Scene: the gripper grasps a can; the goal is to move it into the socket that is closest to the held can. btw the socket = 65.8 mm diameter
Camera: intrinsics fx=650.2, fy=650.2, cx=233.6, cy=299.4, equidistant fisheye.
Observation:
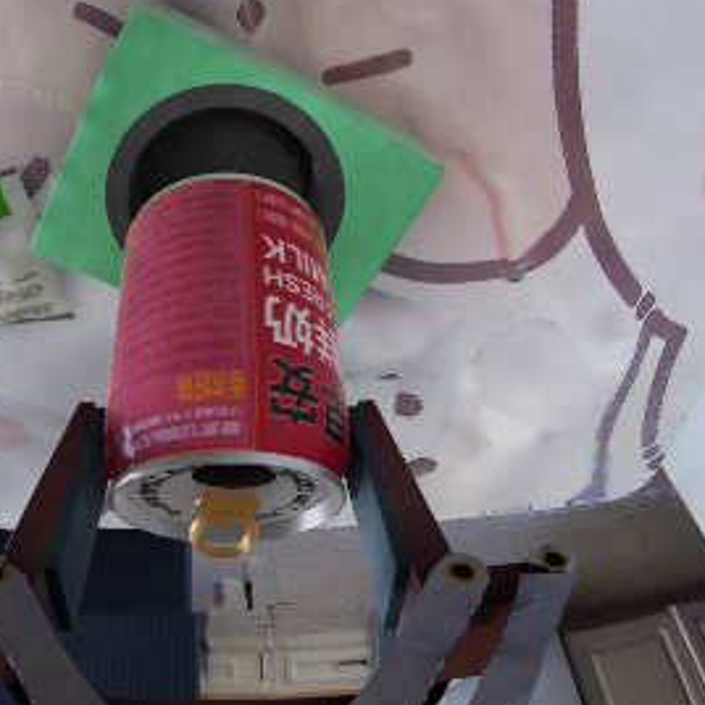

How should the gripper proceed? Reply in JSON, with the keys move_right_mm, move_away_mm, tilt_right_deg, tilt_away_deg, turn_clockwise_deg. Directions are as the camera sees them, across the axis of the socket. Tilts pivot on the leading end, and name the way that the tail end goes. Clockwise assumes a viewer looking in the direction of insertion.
{"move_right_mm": 0.0, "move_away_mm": -10.1, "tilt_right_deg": 0, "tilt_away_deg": -20, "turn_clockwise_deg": 0}

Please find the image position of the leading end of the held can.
(225, 245)

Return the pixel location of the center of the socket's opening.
(225, 201)

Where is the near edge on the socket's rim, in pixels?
(224, 106)

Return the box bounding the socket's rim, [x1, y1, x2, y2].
[128, 107, 322, 286]

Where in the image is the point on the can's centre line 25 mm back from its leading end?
(225, 306)

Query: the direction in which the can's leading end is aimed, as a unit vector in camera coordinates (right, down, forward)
[-0.01, -0.78, 0.62]

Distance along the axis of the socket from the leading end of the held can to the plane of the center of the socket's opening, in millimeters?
12.6 mm

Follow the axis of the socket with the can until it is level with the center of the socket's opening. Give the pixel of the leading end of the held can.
(225, 229)
